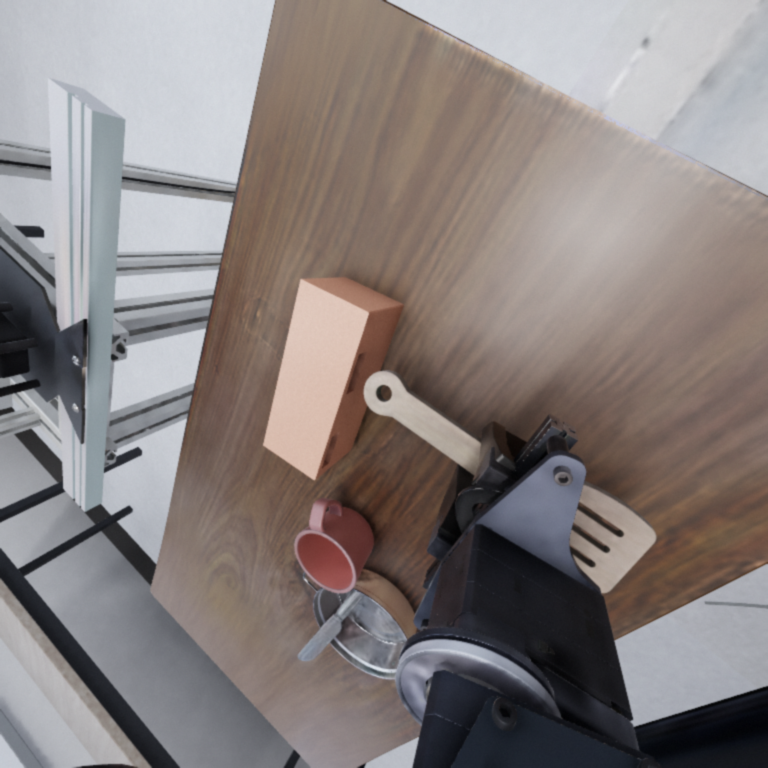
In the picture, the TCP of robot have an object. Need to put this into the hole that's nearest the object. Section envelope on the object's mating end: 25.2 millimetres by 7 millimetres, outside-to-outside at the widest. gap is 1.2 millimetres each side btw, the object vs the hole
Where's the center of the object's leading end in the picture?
(368, 380)
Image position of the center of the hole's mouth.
(356, 373)
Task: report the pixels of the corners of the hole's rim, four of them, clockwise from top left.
(359, 354), (366, 351), (353, 390), (345, 394)
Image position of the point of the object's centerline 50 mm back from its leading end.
(440, 431)
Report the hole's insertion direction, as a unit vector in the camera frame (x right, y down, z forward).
[-0.84, -0.46, 0.28]
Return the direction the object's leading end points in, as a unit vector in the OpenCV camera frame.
[-0.79, -0.54, 0.29]
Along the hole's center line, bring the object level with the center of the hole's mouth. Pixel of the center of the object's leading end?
(353, 372)
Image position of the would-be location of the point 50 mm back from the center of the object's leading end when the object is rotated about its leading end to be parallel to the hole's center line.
(445, 423)
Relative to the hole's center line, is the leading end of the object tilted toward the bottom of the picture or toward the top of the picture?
Up
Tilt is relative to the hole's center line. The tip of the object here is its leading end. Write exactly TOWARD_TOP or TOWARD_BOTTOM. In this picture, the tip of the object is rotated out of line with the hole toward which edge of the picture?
TOWARD_TOP
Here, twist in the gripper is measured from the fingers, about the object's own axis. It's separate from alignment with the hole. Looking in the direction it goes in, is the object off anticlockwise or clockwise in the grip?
clockwise
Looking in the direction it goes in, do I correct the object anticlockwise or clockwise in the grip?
anticlockwise
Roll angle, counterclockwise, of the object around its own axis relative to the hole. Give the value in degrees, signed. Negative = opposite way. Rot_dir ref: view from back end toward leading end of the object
-11
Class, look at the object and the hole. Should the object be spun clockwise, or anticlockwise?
anticlockwise
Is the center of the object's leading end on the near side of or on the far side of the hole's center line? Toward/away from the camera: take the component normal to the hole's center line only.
Near side
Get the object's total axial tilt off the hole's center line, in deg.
6°
